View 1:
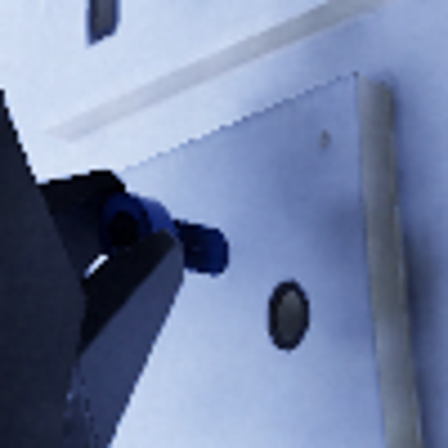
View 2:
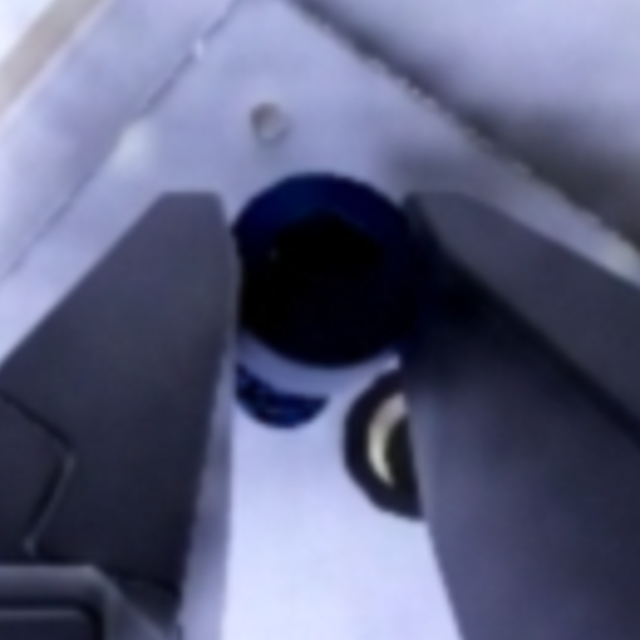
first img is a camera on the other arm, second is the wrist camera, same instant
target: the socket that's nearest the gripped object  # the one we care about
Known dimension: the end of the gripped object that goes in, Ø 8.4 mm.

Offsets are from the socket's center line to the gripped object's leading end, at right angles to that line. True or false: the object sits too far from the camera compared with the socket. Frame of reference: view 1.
True
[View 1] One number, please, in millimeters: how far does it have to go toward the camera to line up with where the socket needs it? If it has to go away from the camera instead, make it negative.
+6 mm
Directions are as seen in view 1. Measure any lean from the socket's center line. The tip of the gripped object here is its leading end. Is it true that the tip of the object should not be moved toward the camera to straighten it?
No
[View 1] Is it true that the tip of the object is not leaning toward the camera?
Yes
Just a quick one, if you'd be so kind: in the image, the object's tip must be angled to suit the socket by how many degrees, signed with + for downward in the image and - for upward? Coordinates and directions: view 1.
+4°
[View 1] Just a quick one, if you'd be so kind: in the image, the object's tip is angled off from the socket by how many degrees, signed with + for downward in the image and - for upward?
-4°
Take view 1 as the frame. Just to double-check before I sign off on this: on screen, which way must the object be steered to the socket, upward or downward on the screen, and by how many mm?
Downward, 7 mm
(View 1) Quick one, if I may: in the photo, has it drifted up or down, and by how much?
Up, 7 mm
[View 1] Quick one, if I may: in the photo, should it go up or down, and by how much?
Down, 7 mm
